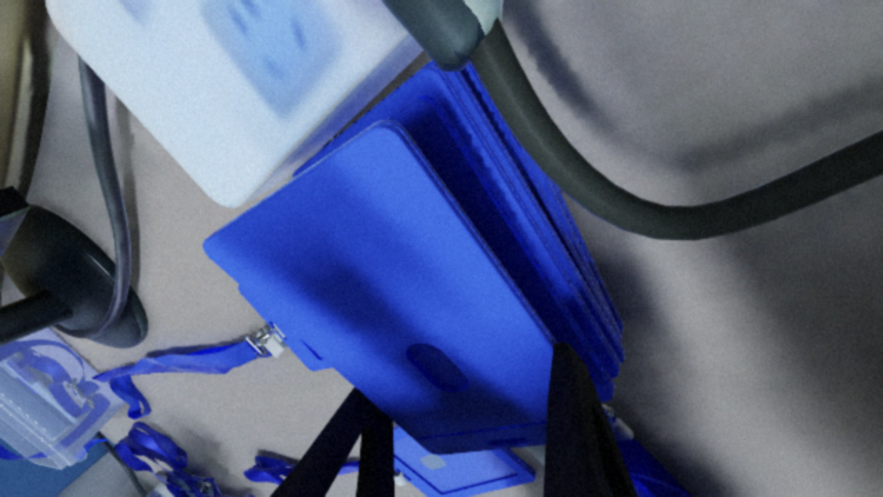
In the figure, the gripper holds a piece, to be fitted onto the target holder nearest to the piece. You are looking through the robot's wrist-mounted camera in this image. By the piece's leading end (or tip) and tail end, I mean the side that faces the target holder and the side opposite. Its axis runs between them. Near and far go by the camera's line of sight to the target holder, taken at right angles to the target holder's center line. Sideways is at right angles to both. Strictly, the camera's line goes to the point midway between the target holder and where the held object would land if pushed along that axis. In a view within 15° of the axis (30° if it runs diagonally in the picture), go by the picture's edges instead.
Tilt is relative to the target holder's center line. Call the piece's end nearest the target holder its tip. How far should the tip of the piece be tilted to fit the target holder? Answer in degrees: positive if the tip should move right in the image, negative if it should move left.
+11°

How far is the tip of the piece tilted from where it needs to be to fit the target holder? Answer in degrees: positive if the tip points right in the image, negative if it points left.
-11°

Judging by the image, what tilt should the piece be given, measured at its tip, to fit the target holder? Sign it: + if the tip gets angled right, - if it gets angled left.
11°

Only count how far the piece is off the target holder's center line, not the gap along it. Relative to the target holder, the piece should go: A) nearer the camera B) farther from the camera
B

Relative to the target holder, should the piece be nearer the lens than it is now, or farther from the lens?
Farther

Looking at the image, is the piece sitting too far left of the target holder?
No

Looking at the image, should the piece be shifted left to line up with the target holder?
Yes

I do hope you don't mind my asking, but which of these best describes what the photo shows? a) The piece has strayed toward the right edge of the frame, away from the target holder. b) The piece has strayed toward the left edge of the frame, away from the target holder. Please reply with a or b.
a

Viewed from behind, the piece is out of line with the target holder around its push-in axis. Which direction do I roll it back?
Counterclockwise
